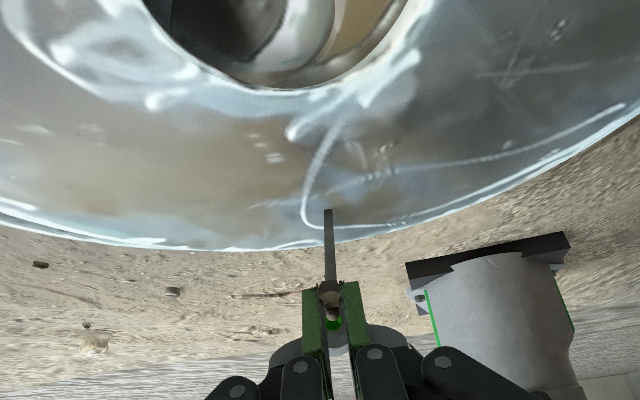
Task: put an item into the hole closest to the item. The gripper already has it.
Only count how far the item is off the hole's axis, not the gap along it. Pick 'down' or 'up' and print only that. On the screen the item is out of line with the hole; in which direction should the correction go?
up
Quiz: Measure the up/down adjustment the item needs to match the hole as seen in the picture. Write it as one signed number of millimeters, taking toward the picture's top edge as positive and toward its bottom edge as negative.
+2.3 mm
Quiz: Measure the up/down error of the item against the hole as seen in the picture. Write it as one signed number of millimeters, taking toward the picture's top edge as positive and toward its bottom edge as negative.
-2.3 mm
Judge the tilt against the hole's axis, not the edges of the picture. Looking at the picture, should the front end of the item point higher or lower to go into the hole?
higher
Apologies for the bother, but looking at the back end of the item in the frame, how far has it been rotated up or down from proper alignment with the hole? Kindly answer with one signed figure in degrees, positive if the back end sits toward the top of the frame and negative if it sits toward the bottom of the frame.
+8°
